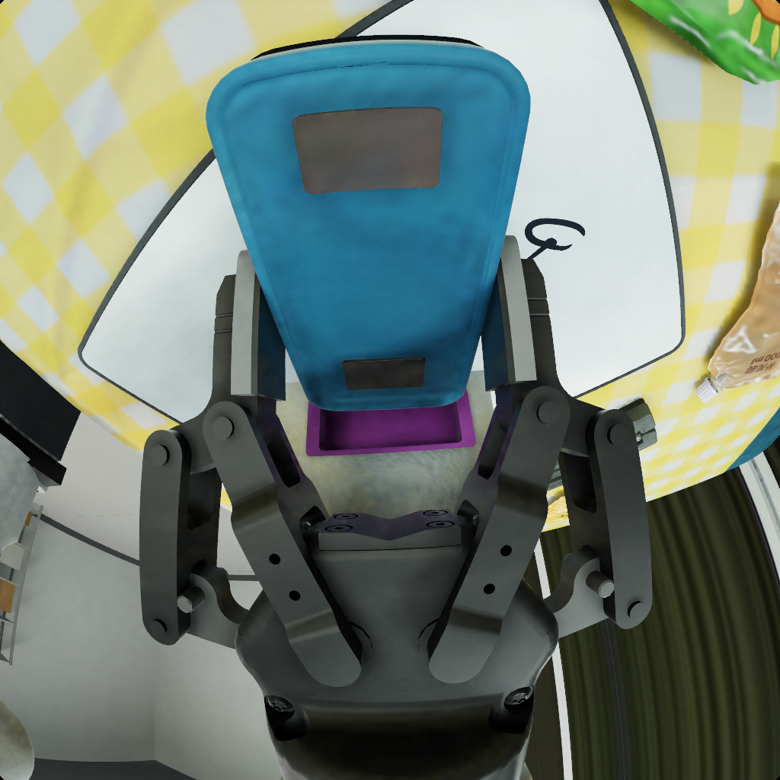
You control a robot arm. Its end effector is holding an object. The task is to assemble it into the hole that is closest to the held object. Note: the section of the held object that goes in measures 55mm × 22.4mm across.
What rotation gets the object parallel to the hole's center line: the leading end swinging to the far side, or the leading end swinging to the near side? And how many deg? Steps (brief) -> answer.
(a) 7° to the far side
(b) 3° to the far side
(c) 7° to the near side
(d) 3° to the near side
Leading end at (385, 384)
50 mm back along its center line: (379, 288)
If it were straight, that would be at (378, 295)
The difference has a component of 7.3 px to the far side
At about 2.75 px/mm, that's 7.3 / 2.75 = 2.7 mm
Its rear end leans asin(2.7 / 50) = 3° that way, so its leading end points to the near side
Final answer: b
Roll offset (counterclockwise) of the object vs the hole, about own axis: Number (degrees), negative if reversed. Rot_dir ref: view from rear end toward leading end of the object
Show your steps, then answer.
Across its leading end, its midline runs from (328, 387) to (443, 382)
Matched to the hole, that would run from (328, 387) to (443, 381)
So it's rolled about 1° clockwise
Final answer: -1
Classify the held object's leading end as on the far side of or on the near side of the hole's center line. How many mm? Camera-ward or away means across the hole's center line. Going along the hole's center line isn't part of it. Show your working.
Leading end at (385, 384), hole at (389, 419)
Gap along the axis ≈ 12.4 mm
Pushed straight in, it lands at (387, 399)
Its miss has a component of 20.5 px to the far side
Scale that way ≈ 2.27 px/mm
Offset = 20.5 / 2.27 = 9.0 mm
Final answer: far side, 9.0 mm
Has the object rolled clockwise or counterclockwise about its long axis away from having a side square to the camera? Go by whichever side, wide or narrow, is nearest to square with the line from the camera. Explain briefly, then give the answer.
Across its leading end, its midline runs from (328, 387) to (443, 382)
Square to the camera, that would run from (328, 388) to (442, 380)
So it's rolled about 2° clockwise
Final answer: clockwise
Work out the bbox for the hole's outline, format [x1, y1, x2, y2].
[318, 389, 462, 450]
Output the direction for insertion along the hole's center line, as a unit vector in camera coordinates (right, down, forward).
[0.03, 0.46, 0.89]
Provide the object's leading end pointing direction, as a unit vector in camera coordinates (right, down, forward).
[0.03, 0.51, 0.86]
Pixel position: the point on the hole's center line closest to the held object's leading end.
(387, 406)
